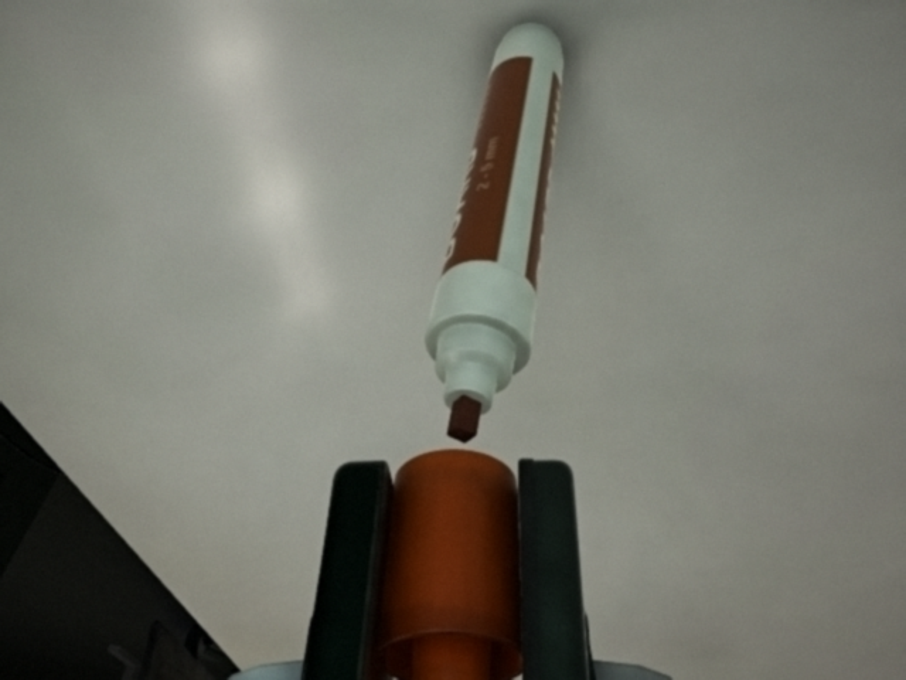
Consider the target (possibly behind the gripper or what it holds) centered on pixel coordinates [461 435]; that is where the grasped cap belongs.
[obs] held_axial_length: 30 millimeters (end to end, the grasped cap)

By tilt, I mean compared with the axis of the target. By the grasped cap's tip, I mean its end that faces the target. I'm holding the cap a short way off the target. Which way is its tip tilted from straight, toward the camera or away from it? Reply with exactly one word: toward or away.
away
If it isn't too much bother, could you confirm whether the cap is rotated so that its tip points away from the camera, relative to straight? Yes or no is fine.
Yes
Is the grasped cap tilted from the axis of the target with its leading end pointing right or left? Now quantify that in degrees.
left, 8°
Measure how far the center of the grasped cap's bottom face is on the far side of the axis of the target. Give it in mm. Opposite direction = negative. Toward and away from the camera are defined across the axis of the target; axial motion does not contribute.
+1.9
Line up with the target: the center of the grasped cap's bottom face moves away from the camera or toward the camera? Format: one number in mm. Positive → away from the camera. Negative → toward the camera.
-1.9
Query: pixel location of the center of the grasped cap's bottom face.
(455,483)
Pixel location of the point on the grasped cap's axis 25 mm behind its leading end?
(451,656)
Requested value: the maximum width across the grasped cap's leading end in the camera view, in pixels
123 px
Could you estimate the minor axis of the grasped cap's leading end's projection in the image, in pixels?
67 px
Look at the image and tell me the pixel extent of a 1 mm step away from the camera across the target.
3.5
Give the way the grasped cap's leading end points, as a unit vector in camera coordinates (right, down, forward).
[0.02, -0.73, 0.68]
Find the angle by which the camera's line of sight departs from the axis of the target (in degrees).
58°
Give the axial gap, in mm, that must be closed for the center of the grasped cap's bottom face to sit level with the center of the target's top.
7.0 mm
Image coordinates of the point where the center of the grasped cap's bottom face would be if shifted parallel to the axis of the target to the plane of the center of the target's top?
(462,442)
